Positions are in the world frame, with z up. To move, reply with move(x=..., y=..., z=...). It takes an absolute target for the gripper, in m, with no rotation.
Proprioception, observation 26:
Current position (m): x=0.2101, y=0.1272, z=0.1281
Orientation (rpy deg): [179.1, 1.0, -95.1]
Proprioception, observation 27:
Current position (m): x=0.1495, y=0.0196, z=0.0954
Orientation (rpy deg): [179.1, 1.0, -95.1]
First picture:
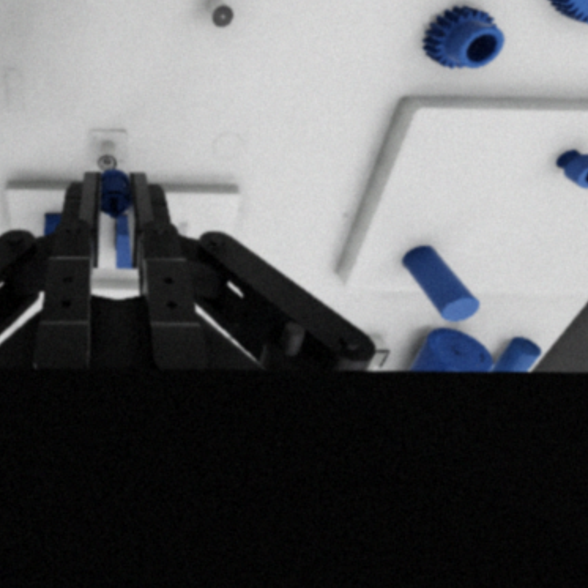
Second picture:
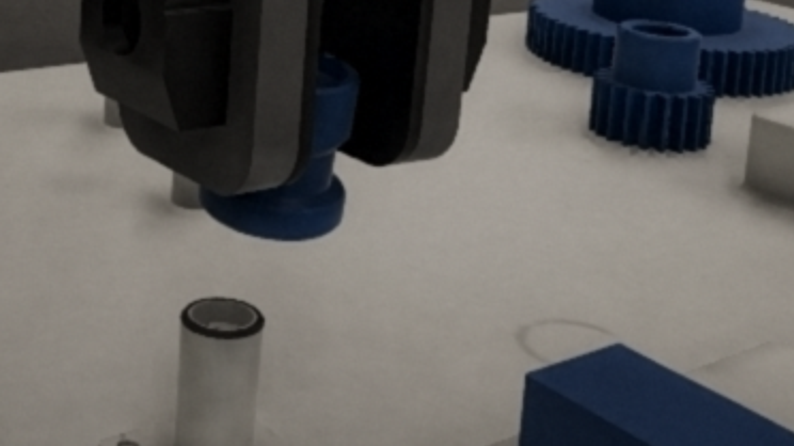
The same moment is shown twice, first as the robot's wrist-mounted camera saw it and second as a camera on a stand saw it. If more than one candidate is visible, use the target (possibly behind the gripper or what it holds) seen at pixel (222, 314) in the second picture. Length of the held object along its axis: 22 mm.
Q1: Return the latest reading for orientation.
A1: [179.1, 1.0, -95.1]
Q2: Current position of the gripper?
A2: x=0.1495, y=0.0196, z=0.0954
